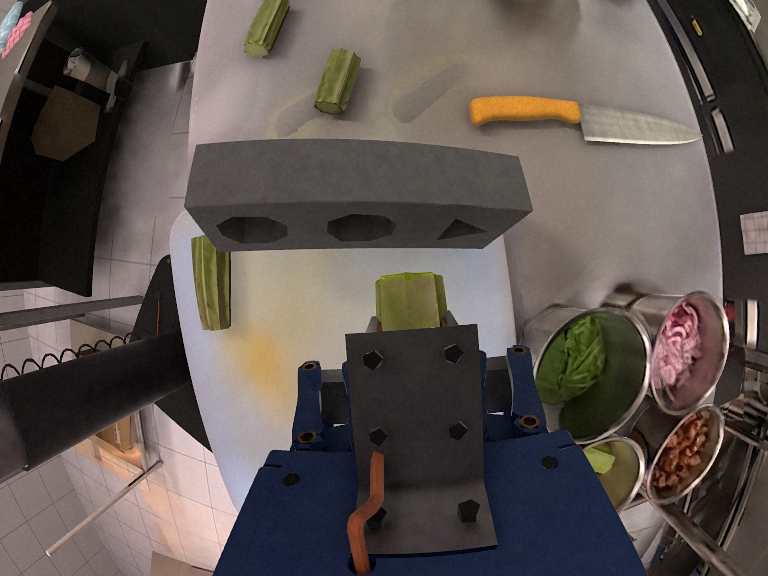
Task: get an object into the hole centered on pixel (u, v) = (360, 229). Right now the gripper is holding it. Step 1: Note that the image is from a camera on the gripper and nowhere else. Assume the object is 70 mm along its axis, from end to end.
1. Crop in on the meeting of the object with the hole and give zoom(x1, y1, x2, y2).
zoom(260, 100, 560, 400)
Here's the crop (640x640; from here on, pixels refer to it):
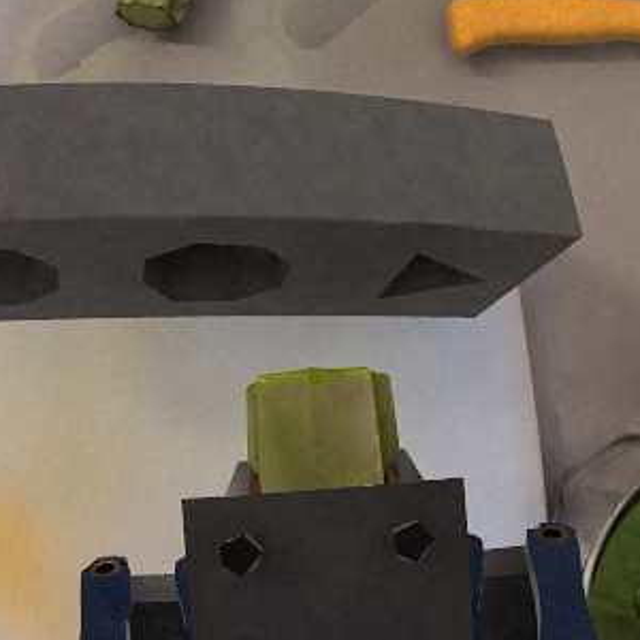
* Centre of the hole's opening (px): [214, 275]
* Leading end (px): [314, 379]
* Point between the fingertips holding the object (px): [324, 495]

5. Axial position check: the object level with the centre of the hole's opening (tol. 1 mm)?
No
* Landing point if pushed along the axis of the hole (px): [301, 254]

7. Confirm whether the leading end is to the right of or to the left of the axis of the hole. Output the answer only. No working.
Right

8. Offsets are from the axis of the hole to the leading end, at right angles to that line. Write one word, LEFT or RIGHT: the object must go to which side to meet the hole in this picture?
LEFT

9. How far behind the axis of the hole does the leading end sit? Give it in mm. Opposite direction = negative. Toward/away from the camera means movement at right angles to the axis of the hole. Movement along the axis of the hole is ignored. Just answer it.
-9.8

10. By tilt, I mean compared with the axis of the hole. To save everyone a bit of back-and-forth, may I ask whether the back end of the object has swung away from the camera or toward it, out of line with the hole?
Away

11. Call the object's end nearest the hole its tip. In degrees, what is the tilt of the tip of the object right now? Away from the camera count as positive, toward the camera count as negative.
-5°
